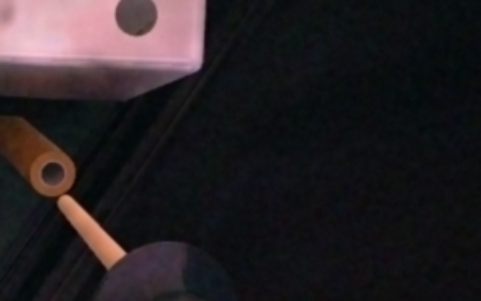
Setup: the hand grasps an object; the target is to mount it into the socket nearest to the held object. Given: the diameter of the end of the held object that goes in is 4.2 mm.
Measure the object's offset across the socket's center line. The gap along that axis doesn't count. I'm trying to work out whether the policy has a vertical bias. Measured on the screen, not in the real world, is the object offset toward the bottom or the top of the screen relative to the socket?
Bottom
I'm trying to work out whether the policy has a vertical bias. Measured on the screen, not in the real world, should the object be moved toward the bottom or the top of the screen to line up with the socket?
Top
